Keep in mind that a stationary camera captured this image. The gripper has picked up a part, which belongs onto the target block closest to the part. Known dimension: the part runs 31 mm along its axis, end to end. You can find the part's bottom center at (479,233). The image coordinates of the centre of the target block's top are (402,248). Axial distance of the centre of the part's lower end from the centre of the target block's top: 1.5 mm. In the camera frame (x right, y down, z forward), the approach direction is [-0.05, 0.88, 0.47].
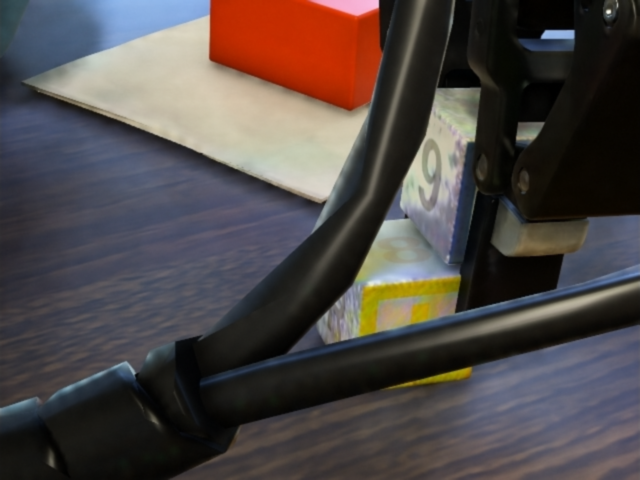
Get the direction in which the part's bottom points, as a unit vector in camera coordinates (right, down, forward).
[-0.11, 0.89, 0.45]
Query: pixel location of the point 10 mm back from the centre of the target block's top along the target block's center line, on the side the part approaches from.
(405,209)
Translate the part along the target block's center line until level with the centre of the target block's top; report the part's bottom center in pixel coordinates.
(479,239)
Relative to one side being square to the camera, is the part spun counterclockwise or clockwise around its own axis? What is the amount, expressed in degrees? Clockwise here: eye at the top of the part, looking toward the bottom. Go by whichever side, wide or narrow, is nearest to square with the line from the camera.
counterclockwise, 28°
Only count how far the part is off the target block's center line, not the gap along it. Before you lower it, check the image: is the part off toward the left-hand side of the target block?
No
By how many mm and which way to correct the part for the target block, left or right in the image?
17.4 mm left
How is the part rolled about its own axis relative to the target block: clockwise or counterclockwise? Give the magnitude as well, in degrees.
counterclockwise, 1°
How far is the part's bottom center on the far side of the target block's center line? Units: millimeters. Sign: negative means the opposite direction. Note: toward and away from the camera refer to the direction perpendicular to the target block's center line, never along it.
8.2
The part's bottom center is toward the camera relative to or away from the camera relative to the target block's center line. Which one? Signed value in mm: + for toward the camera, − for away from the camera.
-8.2
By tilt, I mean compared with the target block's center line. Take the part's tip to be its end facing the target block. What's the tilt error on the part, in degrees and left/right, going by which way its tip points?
3° left
